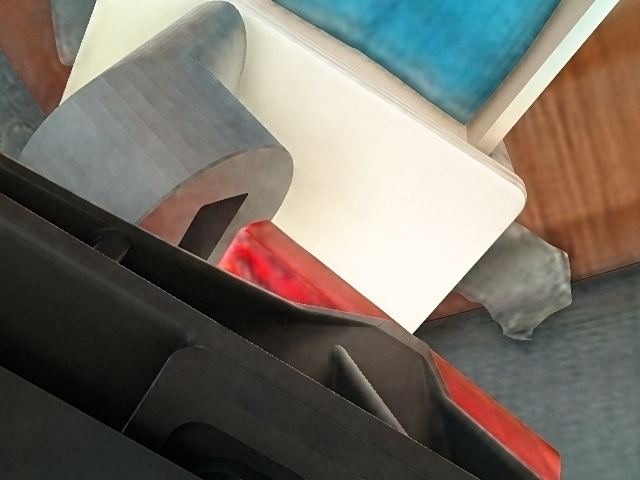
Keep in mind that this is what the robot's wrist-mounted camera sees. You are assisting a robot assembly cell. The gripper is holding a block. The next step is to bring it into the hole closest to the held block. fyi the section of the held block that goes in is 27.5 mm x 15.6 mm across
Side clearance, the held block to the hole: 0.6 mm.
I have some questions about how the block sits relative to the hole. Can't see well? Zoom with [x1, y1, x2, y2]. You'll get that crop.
[140, 160, 320, 340]
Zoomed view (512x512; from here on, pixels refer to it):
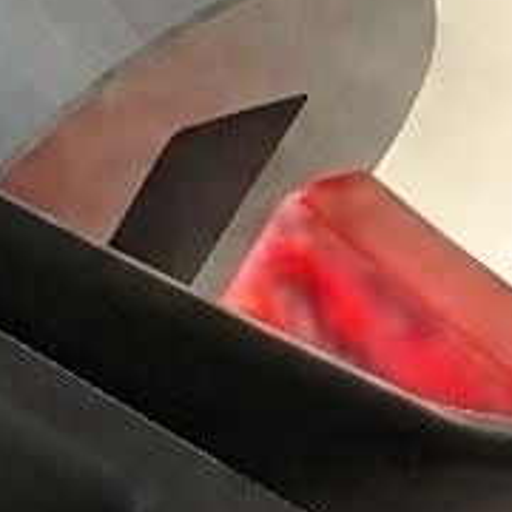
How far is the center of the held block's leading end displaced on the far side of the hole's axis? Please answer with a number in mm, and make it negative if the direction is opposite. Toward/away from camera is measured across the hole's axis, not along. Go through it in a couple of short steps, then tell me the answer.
Leading end at (241, 299), hole at (173, 229)
Gap along the axis ≈ 7.8 mm
Pushed straight in, it lands at (184, 234)
Its miss has a component of 10.8 px further from the camera
Scale that way ≈ 4.29 px/mm
Offset = 10.8 / 4.29 = 2.5 mm
Final answer: 2.5
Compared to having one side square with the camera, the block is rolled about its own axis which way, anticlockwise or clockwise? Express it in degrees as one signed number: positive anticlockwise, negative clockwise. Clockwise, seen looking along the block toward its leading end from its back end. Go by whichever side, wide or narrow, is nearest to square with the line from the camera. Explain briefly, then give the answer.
Across its leading end, its midline runs from (164, 419) to (324, 172)
Square to the camera, that would run from (134, 426) to (346, 175)
So it's rolled about 27° anticlockwise
Final answer: 27
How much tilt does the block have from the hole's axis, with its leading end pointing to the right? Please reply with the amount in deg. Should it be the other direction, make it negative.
-8
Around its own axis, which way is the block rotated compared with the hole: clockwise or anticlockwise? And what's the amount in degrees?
clockwise, 12 degrees
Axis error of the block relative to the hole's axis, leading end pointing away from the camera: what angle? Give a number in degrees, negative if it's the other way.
-4
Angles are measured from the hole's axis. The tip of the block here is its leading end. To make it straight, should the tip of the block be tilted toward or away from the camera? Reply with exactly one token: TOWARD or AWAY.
AWAY
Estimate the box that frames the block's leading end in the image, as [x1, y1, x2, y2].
[116, 159, 363, 445]
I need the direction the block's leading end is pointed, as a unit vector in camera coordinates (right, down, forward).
[-0.77, -0.61, 0.17]
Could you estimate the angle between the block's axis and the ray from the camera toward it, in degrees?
76 degrees
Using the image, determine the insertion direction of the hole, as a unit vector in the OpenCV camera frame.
[-0.67, -0.70, 0.25]
